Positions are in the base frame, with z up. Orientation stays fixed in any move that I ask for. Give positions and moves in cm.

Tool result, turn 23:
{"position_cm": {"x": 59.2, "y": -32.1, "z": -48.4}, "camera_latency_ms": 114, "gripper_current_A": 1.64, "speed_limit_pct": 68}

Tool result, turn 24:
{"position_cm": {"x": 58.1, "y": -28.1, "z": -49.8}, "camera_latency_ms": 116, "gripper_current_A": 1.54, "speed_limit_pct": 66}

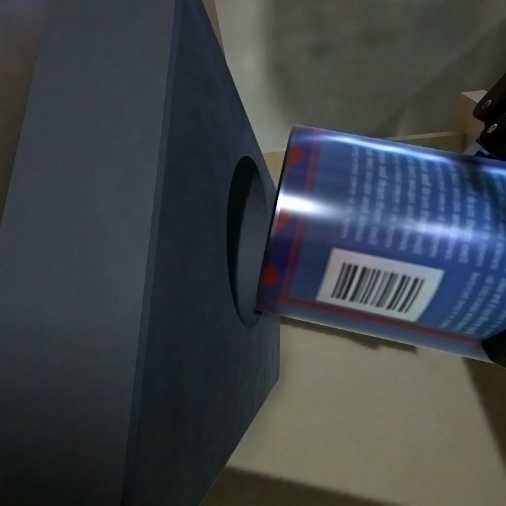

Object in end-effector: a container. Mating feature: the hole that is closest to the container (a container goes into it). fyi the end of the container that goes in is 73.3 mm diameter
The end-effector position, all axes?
{"x": 58.1, "y": -28.1, "z": -49.8}
